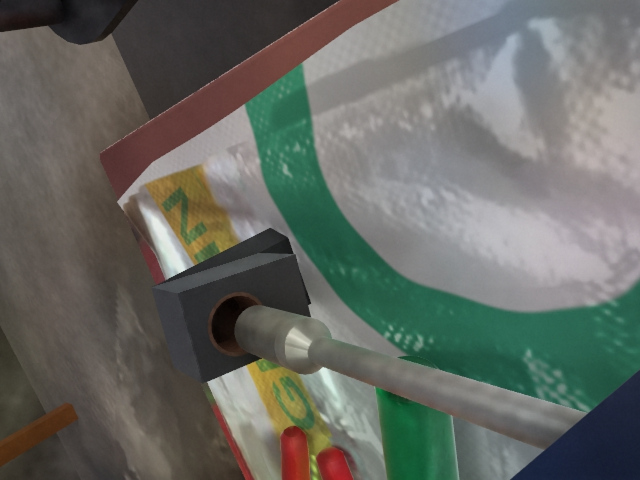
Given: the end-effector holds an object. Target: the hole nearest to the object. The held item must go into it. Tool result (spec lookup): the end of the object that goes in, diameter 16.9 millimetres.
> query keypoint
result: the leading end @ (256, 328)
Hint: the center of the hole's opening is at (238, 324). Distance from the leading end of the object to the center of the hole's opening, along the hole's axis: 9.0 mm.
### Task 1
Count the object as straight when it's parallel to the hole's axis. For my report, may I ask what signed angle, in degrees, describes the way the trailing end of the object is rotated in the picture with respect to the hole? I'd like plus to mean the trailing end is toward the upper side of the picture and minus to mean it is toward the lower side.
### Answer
-2°

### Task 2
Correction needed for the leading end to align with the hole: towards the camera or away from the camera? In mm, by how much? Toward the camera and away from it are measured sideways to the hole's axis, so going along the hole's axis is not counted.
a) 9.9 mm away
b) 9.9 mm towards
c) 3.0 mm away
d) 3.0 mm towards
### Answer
d

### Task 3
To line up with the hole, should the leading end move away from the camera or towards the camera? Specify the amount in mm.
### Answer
3.0 mm towards

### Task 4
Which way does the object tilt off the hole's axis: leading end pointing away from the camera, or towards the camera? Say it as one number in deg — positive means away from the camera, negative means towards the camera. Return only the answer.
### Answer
0

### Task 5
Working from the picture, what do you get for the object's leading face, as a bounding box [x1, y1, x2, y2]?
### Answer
[233, 304, 277, 353]

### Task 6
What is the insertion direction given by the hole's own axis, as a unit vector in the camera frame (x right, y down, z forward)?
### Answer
[-0.52, 0.01, 0.85]

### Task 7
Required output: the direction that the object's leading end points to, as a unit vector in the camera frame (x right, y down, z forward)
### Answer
[-0.51, -0.02, 0.86]

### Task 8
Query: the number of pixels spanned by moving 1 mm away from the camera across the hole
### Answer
2.5

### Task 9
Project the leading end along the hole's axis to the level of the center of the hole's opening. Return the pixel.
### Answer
(245, 325)
